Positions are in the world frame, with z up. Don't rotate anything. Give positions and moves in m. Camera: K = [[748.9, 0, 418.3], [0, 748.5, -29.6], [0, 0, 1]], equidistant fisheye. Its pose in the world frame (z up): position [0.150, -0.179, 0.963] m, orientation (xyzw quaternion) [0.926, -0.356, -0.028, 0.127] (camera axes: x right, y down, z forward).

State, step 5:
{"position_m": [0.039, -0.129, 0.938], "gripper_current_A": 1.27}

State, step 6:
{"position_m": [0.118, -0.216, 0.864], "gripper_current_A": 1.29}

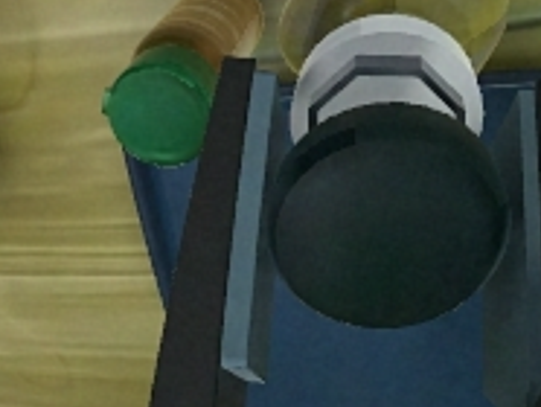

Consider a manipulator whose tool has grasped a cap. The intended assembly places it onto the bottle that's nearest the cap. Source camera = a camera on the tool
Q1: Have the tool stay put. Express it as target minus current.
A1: [0.000, 0.000, 0.000]
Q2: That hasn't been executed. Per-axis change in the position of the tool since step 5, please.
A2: [0.079, -0.087, -0.074]
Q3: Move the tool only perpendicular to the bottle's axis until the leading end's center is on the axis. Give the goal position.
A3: [0.118, -0.216, 0.864]
